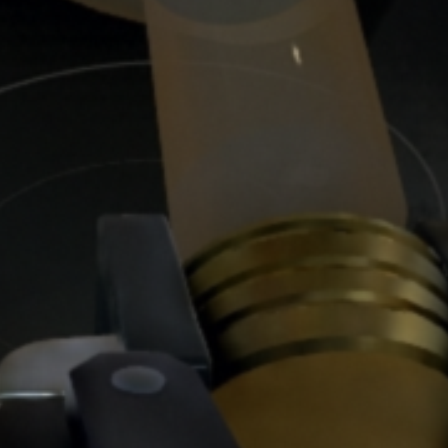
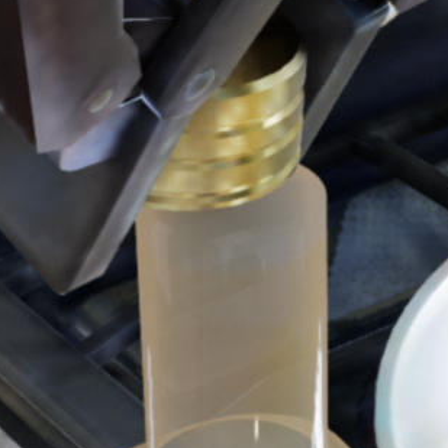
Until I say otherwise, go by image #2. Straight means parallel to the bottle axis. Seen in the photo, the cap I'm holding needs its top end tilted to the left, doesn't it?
Yes

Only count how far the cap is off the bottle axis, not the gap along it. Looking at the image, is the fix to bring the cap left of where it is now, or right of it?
The fix is to bring it right.

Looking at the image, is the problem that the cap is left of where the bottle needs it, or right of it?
It's left of it.

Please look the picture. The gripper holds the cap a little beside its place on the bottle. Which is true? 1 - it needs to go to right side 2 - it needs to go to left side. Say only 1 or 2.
1

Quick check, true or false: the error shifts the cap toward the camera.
False

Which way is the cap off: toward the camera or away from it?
Away from the camera, 3.5 mm.
